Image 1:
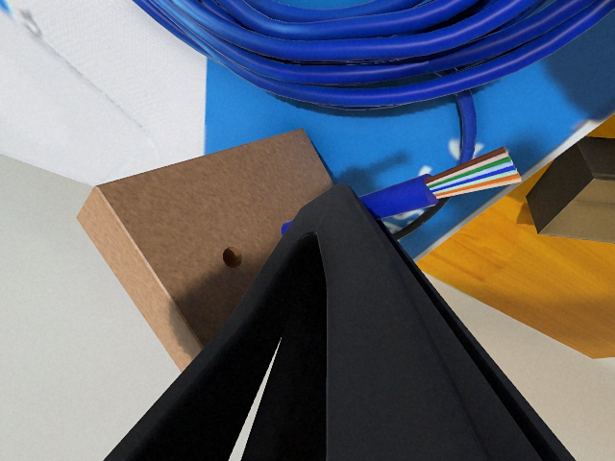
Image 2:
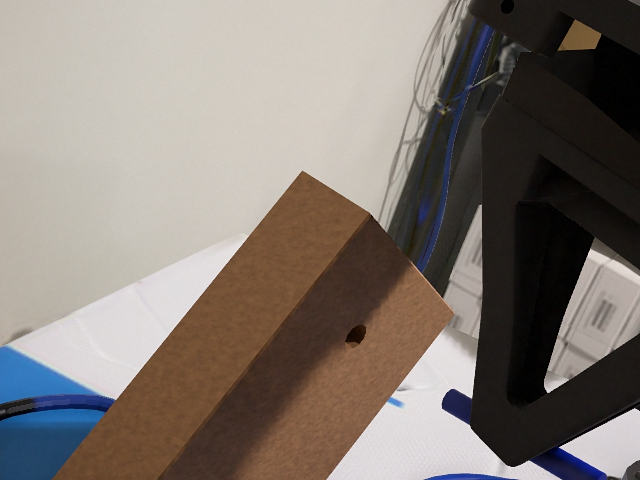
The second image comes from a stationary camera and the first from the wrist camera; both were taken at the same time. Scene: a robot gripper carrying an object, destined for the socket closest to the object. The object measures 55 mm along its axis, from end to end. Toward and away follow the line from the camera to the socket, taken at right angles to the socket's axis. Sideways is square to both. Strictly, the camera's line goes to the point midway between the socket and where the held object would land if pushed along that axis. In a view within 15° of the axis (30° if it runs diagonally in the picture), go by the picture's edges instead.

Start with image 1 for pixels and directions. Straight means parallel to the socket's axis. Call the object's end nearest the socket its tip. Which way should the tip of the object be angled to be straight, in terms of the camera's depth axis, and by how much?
Toward the camera, 6°

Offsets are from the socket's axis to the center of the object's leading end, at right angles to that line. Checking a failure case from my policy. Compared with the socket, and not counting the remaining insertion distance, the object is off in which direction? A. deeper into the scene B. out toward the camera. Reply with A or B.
B

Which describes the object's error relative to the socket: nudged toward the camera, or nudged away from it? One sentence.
It's nudged toward the camera.

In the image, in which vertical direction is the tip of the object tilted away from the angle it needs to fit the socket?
Up

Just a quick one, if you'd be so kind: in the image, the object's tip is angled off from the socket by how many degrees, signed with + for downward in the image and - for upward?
-5°

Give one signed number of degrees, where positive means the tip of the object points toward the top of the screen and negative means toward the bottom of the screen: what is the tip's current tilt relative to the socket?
5
